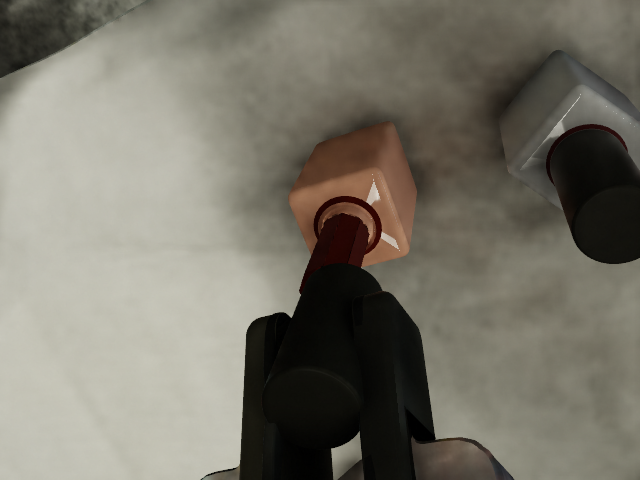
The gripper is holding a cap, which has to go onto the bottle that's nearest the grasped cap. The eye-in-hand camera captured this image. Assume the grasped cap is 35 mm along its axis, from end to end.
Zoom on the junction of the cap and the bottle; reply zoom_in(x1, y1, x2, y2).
zoom_in(180, 150, 510, 480)
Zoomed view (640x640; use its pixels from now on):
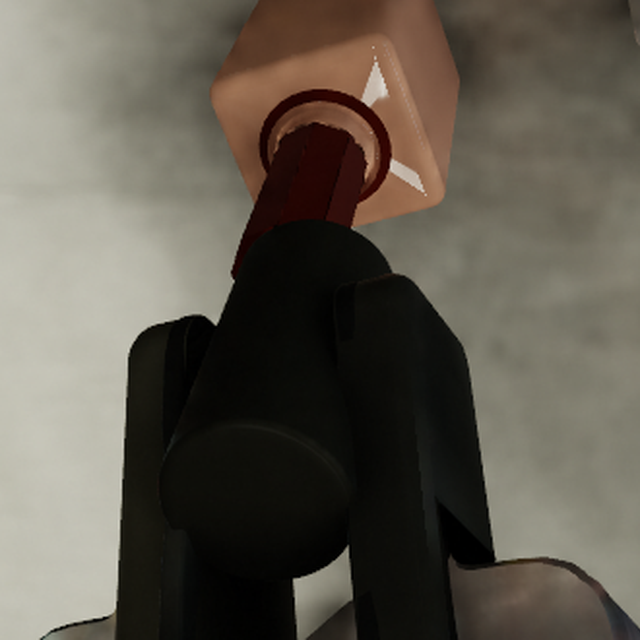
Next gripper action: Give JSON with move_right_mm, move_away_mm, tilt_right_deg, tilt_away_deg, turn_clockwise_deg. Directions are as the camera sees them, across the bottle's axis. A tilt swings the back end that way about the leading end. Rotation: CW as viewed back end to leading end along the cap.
{"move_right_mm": -3.9, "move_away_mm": 6.1, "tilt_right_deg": 0, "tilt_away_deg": 1, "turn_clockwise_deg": 0}
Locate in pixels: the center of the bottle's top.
(284, 272)
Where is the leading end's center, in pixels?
(317, 288)
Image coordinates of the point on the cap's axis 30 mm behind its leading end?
(265, 469)
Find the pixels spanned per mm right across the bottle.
8.7
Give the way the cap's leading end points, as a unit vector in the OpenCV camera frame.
[0.18, -0.44, 0.88]
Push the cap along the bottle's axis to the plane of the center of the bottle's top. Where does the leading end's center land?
(330, 239)
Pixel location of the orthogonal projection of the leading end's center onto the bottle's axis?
(268, 322)
